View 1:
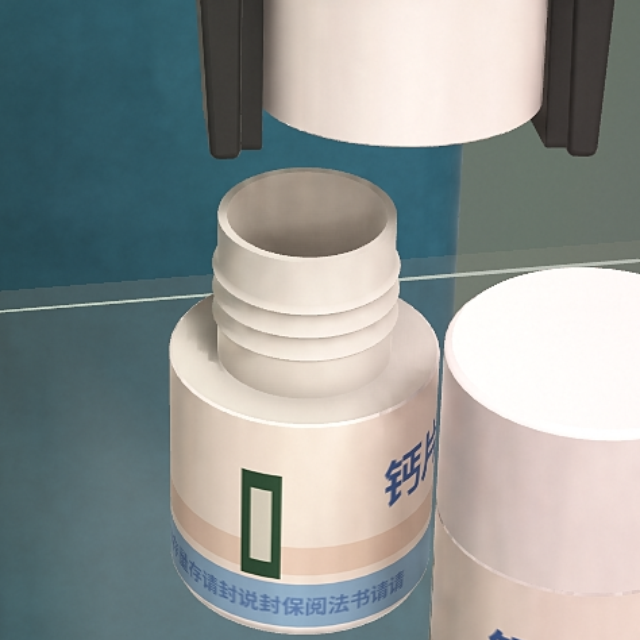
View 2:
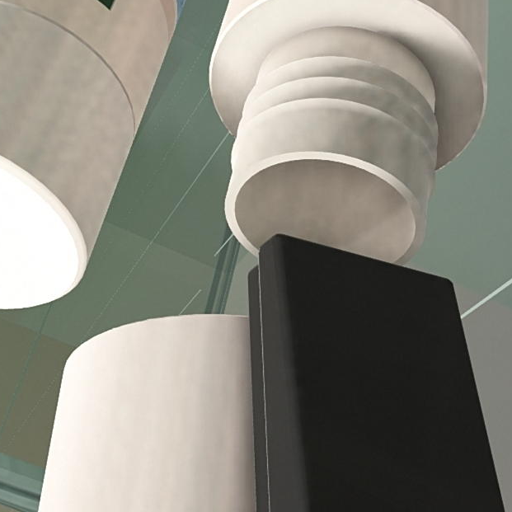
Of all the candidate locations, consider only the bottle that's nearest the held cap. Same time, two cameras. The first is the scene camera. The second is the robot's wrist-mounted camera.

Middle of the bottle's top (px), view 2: (323,222)
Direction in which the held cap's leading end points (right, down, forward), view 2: [0.04, -0.82, 0.57]
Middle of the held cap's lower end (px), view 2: (230,389)

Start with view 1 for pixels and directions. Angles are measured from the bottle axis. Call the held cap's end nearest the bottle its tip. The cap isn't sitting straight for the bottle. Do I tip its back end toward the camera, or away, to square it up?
Toward

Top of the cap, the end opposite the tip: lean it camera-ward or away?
Camera-ward
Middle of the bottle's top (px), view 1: (307,213)
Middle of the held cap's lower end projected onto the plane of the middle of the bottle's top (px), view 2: (259,256)

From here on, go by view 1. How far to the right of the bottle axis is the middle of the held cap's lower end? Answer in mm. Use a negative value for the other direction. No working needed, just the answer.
12.4

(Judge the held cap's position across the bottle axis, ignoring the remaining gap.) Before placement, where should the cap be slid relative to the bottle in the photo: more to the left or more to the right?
It should be slid more to the left.
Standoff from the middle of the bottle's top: 20.7 mm
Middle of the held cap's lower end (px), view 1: (398,95)
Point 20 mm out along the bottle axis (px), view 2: (301,355)

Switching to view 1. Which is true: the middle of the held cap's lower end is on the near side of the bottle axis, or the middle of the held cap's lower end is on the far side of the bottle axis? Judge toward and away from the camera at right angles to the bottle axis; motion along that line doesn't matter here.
Near side

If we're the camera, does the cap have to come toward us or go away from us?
away from us

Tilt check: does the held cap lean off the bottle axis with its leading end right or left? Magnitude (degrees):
0°
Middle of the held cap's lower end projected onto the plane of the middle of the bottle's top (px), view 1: (393,220)
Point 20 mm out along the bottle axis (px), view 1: (309,94)
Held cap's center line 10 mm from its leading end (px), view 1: (400,28)
